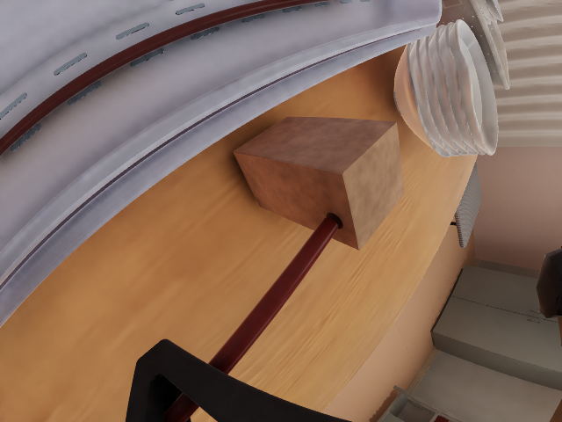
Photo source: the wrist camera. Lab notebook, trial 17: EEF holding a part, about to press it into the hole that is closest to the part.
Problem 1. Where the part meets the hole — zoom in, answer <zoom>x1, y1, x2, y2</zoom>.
<zoom>270, 180, 370, 280</zoom>
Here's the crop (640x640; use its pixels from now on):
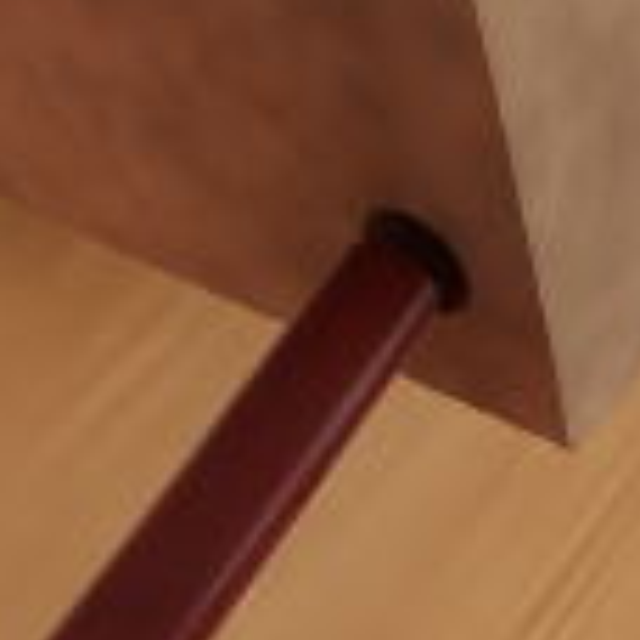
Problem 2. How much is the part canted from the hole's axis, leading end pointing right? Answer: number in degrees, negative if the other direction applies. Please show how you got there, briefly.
Leading end at x=390, y=282
20 mm back along its center line: x=202, y=542
If it were straight, that would be at x=154, y=523
The difference has a component of 47.0 px right
At about 19.27 px/mm, that's 47.0 / 19.27 = 2.4 mm
Its tail end leans asin(2.4 / 20) = 7° that way, so its leading end points left
So: -7
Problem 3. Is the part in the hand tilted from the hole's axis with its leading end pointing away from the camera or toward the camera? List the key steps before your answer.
If it were straight, the part would be seen about 61° from end-on
It's seen about 54° from end-on
Its tail end leans 61 - 54 = 7° toward the camera, so its leading end points away from the camera
So: away
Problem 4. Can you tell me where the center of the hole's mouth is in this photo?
x=415, y=261
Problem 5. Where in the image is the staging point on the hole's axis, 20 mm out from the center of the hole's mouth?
x=186, y=497
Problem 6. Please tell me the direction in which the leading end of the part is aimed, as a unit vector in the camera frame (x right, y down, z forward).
[0.58, -0.63, 0.52]
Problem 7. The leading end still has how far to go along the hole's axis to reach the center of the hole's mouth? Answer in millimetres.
2.4 mm
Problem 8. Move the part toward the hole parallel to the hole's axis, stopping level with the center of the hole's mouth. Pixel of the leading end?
x=414, y=256
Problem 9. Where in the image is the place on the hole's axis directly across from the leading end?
x=390, y=287
